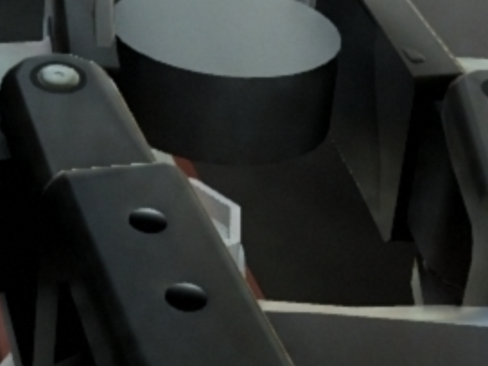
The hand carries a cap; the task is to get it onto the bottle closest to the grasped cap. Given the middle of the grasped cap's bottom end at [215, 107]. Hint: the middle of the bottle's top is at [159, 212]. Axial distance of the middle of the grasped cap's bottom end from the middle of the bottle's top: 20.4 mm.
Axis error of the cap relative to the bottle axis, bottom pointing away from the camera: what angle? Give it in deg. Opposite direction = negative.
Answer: 3
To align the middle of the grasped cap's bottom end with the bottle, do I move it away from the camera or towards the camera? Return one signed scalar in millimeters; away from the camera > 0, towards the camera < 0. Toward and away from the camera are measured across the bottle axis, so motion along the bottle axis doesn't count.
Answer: 6.6
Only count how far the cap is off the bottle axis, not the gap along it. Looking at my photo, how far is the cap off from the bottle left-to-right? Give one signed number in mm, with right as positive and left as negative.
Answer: +6.3 mm
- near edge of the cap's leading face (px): [212, 164]
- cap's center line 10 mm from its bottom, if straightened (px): [221, 38]
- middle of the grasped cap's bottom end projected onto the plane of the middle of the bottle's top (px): [202, 242]
